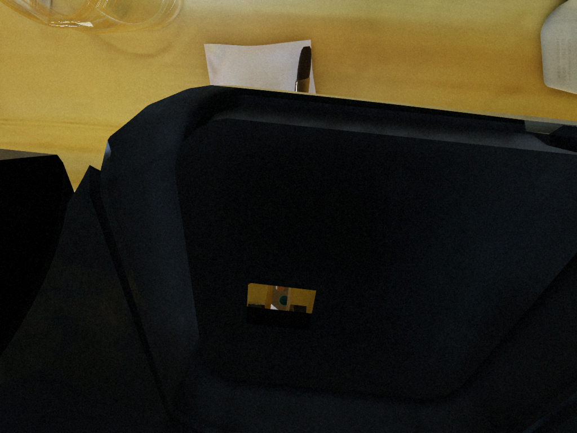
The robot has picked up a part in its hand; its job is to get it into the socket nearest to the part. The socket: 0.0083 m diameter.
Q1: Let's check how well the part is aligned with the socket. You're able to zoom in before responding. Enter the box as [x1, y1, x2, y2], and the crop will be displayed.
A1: [220, 230, 320, 330]
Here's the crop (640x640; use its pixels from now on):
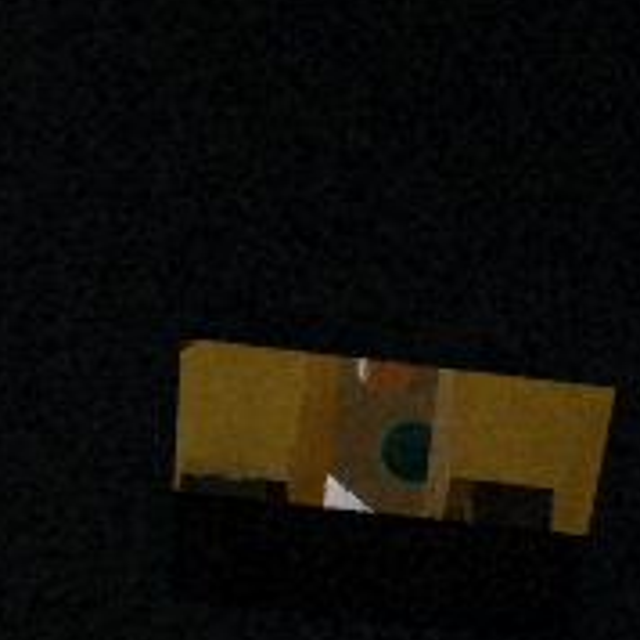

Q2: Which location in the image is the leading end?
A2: [384, 370]

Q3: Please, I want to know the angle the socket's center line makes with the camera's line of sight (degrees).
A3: 30

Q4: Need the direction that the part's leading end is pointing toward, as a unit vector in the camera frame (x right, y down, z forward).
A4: [-0.08, 0.68, 0.73]

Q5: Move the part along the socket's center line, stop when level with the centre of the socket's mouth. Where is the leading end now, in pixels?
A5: [377, 433]

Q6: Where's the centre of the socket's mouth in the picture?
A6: [414, 451]

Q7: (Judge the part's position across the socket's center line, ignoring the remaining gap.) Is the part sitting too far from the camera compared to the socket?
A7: Yes

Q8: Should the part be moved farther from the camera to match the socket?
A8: No

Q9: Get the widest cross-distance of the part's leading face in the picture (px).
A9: 56

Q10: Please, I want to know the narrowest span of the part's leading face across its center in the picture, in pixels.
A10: 53

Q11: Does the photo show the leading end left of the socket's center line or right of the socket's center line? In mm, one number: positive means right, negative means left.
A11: -4.8

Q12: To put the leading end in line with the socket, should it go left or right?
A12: right

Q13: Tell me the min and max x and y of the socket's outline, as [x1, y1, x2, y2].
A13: [380, 421, 447, 483]

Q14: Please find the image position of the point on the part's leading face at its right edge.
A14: [412, 374]

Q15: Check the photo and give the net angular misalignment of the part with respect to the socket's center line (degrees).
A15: 6
